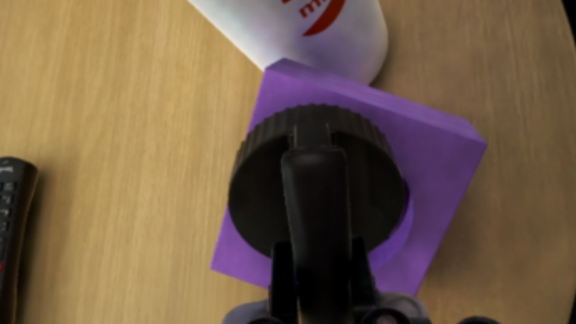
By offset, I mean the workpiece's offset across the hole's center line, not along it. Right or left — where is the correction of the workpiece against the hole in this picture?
Right
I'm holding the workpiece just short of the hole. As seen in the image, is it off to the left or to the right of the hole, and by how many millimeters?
To the left, 12.9 mm
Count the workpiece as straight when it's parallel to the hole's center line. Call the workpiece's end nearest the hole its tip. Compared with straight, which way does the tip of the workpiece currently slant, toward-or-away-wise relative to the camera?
Toward the camera
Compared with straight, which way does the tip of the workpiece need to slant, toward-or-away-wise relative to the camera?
Away from the camera
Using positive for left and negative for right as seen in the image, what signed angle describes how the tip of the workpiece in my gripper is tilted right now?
12°
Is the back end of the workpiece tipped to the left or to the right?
right
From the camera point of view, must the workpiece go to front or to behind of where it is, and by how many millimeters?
To behind, 19.6 mm
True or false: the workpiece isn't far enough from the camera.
True
